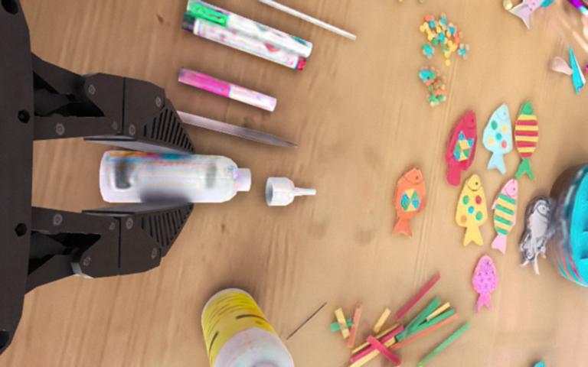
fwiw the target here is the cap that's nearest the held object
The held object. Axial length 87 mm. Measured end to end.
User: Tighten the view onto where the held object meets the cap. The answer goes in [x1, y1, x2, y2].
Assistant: [160, 120, 300, 260]
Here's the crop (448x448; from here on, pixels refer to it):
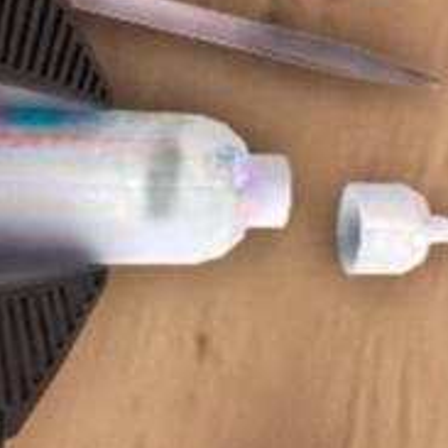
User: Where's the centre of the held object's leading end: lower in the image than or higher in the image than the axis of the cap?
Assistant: higher
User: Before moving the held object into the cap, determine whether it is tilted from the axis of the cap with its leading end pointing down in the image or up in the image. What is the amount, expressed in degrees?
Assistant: 0°
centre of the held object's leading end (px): [282, 191]
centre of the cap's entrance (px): [349, 228]
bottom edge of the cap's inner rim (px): [348, 266]
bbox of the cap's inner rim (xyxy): [338, 189, 361, 266]
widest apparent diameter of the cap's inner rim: 77 px
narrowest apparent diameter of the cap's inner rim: 22 px
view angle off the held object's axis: 77°
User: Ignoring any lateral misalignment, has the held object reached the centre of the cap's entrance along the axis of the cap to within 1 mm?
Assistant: no
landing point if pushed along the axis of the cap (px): [348, 193]
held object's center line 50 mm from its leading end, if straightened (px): [33, 184]
